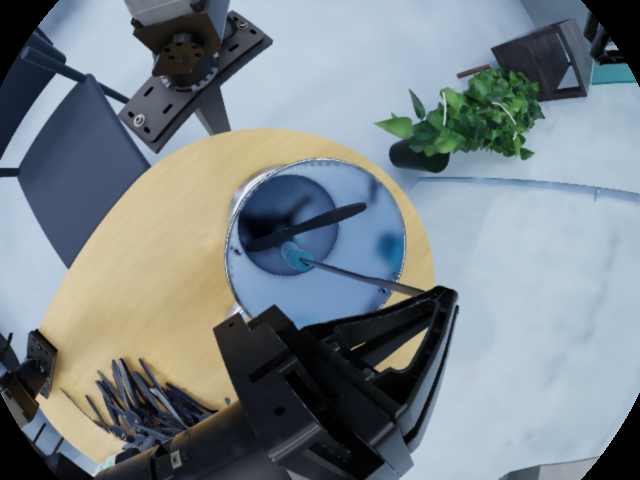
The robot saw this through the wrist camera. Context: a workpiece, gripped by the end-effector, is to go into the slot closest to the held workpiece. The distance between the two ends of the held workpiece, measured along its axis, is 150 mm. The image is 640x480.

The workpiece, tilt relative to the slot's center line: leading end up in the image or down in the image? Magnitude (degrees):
Down, 1.1°
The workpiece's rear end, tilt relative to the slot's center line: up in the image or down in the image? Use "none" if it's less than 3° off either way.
none
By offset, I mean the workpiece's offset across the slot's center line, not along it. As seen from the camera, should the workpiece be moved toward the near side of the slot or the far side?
far
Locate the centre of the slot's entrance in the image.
(304, 261)
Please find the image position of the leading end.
(302, 260)
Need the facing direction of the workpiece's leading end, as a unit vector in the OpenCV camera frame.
[-0.56, -0.09, 0.82]
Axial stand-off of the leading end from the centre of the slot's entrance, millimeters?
0.7 mm
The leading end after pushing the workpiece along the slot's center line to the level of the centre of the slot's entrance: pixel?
(302, 260)
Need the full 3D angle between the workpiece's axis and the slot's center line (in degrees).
1.4°
